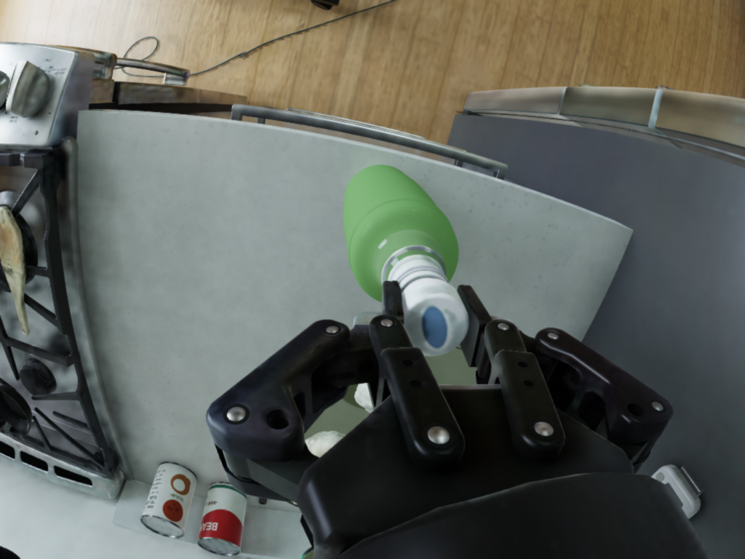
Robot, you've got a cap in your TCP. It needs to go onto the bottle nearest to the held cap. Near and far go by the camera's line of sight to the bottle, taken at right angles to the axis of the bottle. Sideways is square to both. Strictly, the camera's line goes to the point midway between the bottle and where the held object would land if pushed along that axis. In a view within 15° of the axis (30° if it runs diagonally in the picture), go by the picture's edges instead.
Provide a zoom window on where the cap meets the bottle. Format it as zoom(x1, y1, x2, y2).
zoom(360, 240, 460, 340)
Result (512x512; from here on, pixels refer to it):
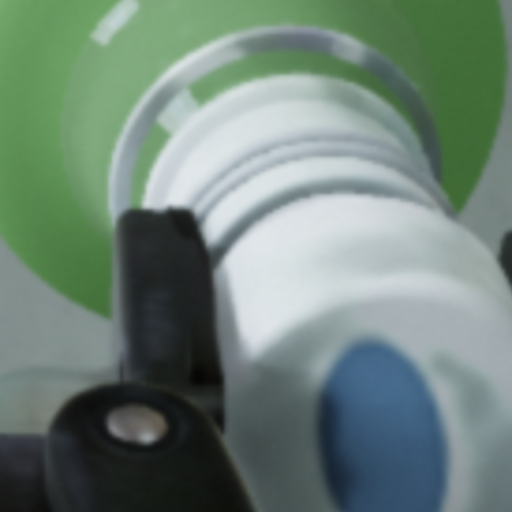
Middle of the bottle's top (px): [330, 307]
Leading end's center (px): [353, 353]
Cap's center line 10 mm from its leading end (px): [370, 408]
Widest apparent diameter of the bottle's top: 290 px
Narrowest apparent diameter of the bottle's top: 245 px
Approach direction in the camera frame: [-0.09, -0.43, 0.90]
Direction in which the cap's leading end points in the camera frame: [-0.01, -0.39, 0.92]
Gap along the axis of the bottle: 4 mm
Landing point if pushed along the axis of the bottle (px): [343, 332]
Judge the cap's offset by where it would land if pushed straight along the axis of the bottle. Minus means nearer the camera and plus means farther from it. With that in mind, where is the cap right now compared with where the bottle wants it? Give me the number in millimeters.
+3 mm
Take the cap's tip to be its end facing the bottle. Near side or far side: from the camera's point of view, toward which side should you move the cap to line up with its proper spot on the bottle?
Near side
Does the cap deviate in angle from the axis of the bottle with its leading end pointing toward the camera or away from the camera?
Away
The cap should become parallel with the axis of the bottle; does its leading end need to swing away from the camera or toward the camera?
Toward
